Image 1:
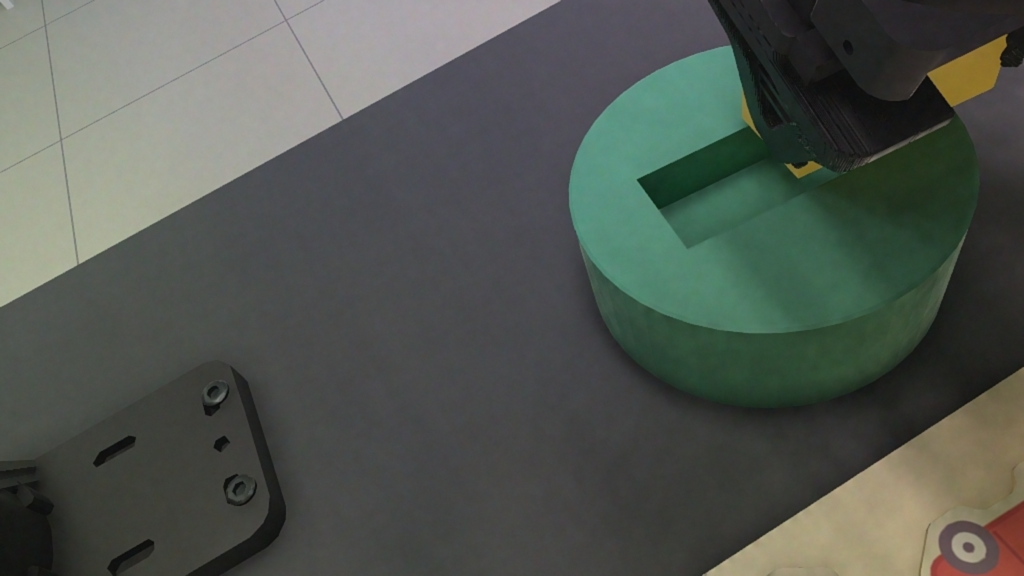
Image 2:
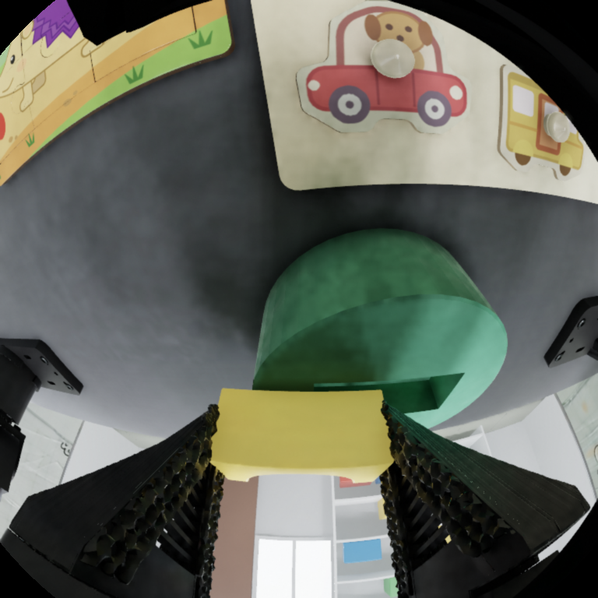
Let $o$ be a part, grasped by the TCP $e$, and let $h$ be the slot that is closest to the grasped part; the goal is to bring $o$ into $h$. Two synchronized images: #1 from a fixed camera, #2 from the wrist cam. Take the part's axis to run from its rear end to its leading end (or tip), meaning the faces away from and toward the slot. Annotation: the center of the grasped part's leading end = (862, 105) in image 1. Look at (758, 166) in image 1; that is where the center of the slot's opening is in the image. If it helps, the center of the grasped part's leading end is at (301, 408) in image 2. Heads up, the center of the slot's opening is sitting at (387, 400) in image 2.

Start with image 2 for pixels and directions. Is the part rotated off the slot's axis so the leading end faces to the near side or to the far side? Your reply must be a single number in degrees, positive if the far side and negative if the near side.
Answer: 0.2

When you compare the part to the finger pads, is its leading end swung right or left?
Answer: right

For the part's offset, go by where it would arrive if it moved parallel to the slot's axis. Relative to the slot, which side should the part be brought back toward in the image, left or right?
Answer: Right

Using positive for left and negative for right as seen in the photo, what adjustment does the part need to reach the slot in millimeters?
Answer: -34.2 mm
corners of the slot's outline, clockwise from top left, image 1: (636, 179), (822, 90), (890, 151), (687, 249)
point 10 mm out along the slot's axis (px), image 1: (758, 140)
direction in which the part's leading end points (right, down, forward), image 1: [0.24, 0.56, 0.79]
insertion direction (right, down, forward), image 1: [0.25, 0.56, 0.79]
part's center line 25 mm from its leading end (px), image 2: (300, 468)
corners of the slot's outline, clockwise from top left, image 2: (314, 383), (465, 372), (438, 409), (312, 419)
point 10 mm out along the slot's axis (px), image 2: (391, 422)
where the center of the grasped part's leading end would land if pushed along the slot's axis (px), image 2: (301, 407)
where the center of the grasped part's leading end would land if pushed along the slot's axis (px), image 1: (862, 106)
